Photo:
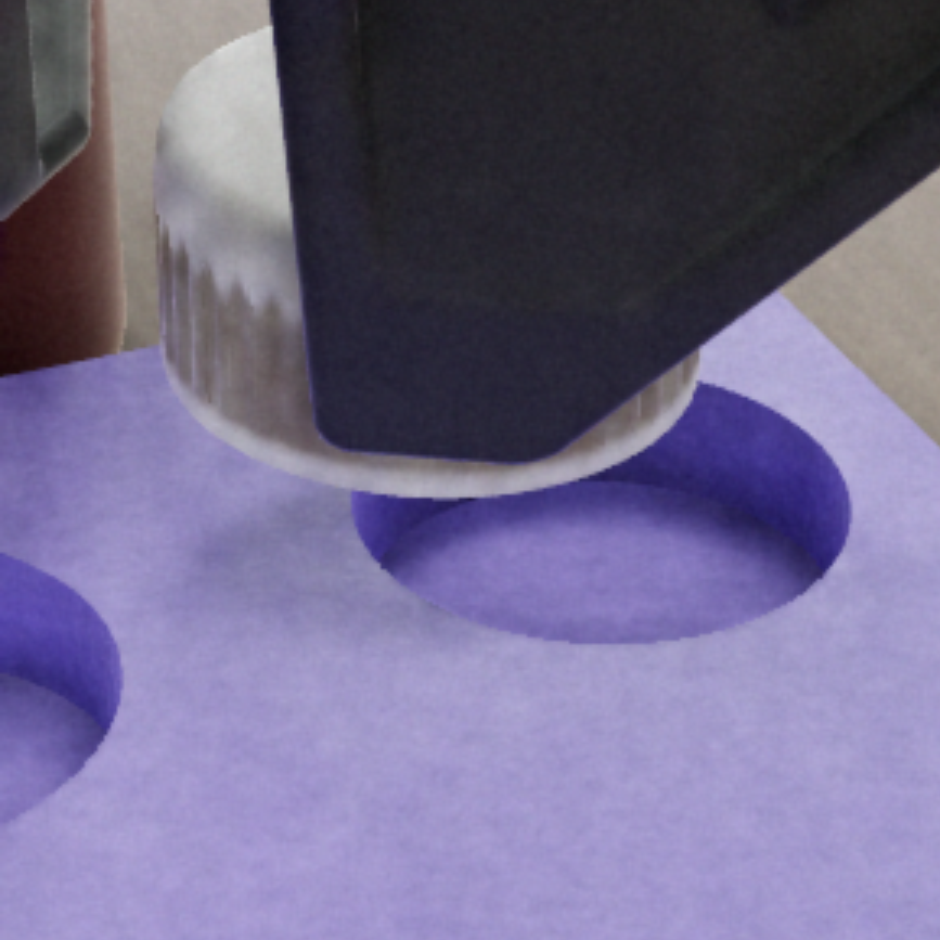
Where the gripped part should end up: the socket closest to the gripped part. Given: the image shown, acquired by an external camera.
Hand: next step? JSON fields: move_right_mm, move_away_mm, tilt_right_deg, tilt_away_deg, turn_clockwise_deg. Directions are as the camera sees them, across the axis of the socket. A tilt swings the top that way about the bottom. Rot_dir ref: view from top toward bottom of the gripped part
{"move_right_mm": 9.9, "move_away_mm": 5.4, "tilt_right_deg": -1, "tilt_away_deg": 1, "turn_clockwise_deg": 0}
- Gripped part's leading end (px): [436, 352]
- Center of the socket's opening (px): [605, 497]
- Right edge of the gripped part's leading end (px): [699, 362]
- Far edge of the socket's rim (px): [600, 367]
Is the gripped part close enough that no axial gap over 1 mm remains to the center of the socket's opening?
No
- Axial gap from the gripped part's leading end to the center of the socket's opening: 14 mm
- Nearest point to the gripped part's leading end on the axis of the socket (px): [608, 309]
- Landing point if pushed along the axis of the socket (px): [441, 544]
